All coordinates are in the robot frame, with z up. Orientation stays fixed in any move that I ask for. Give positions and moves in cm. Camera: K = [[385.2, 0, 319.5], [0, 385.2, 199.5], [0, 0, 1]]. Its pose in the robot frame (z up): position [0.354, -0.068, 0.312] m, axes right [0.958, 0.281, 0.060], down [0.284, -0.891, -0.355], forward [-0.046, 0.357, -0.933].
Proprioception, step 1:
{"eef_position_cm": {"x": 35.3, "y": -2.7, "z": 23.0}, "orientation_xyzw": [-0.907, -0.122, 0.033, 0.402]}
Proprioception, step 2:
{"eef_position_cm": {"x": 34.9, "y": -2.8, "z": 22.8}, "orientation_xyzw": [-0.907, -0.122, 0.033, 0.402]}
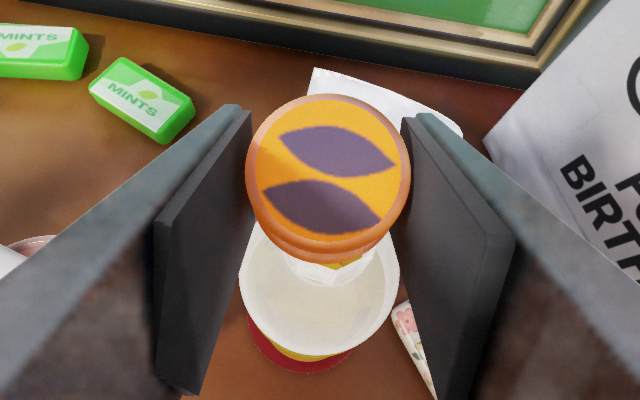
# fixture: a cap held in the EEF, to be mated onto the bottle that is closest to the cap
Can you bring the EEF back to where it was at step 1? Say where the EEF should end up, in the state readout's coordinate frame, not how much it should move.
{"x": 35.3, "y": -2.7, "z": 23.0}
